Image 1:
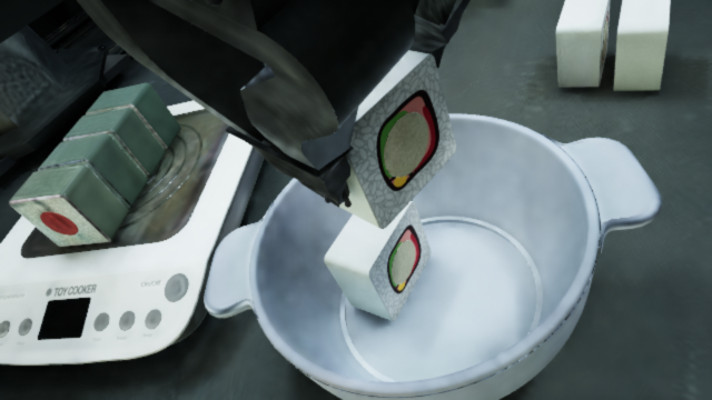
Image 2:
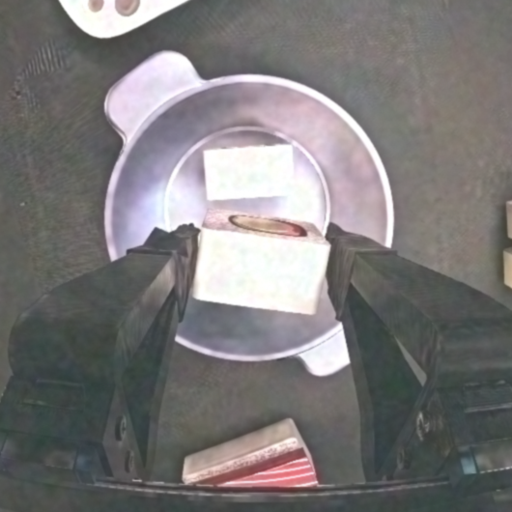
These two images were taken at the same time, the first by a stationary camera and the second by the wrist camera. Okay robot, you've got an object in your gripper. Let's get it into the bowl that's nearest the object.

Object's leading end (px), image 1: [396, 179]
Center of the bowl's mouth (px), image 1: [406, 221]
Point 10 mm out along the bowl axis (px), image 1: [398, 202]
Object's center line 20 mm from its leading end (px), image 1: [378, 130]
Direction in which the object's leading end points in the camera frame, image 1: [0.31, 0.66, 0.68]
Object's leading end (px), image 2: [256, 243]
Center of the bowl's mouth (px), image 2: [252, 226]
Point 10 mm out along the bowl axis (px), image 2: [253, 231]
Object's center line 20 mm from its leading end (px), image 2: [260, 258]
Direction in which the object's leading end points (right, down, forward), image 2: [0.03, -0.16, 0.99]
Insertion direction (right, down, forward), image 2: [0.03, -0.16, 0.99]
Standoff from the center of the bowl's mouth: 21.4 mm
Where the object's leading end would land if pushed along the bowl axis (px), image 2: [253, 231]
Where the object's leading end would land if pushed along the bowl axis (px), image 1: [411, 222]

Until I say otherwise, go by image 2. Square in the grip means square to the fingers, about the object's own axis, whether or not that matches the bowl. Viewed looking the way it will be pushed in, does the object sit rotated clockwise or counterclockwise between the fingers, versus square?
clockwise

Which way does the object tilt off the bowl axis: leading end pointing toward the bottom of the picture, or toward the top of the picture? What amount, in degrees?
0°

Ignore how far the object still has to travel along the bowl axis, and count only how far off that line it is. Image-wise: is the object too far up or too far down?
Too far down
